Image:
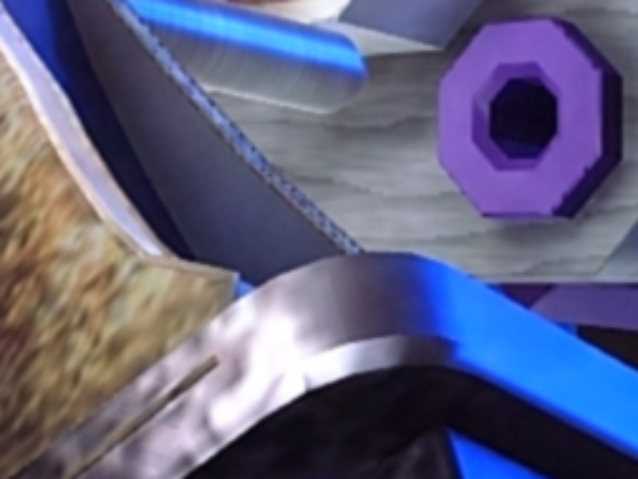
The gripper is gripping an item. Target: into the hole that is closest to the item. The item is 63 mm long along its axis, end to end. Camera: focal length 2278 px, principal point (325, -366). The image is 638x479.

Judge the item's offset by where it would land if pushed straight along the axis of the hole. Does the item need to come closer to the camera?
Yes.
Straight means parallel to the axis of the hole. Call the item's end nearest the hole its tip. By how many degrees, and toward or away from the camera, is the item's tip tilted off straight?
4 degrees, away from the camera.
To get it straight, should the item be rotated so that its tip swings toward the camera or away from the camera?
Toward the camera
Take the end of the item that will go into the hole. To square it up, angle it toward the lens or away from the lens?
Toward the lens
